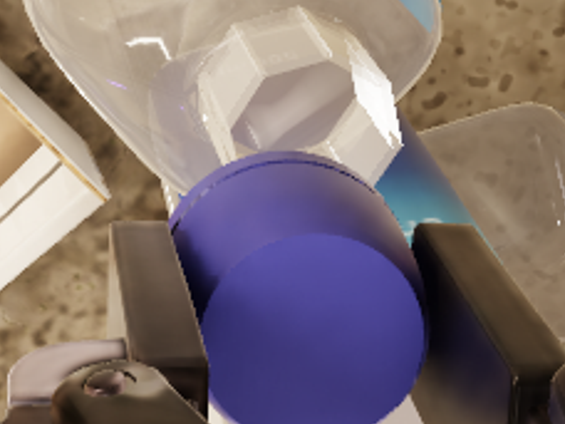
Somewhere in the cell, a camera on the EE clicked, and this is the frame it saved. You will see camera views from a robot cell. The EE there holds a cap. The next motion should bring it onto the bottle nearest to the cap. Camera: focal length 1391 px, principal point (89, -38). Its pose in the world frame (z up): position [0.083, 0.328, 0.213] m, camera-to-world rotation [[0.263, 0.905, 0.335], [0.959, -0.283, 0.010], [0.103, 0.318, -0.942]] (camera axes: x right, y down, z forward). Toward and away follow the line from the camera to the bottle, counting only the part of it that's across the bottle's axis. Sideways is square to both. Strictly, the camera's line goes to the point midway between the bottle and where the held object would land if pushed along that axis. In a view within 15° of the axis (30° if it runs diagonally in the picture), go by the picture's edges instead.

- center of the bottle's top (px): (311, 137)
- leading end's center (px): (278, 268)
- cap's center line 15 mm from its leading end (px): (301, 317)
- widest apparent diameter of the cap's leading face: 251 px
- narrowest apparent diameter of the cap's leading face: 234 px
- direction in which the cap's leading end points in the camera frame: [-0.04, -0.16, 0.99]
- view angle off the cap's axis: 24 degrees
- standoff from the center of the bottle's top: 20.0 mm
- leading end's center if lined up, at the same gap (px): (352, 207)
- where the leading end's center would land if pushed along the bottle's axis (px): (245, 193)

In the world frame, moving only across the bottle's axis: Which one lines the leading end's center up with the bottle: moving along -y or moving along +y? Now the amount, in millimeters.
+y, 10.9 mm

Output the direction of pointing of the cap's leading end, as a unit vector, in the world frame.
[0.18, 0.02, -0.98]

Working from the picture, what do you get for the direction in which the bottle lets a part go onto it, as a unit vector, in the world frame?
[0.00, 0.00, -1.00]

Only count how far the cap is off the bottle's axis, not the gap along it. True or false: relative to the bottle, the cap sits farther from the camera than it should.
True

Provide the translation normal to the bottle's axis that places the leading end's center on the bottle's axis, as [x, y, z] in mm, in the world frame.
[-5.4, 10.9, 0.0]

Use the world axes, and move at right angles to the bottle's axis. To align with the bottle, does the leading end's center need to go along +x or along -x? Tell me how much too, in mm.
-x, 5.4 mm

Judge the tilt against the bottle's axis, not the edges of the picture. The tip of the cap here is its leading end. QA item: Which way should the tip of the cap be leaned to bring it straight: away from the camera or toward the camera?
The tip should be leaned 10° toward the camera.
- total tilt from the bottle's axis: 10 degrees
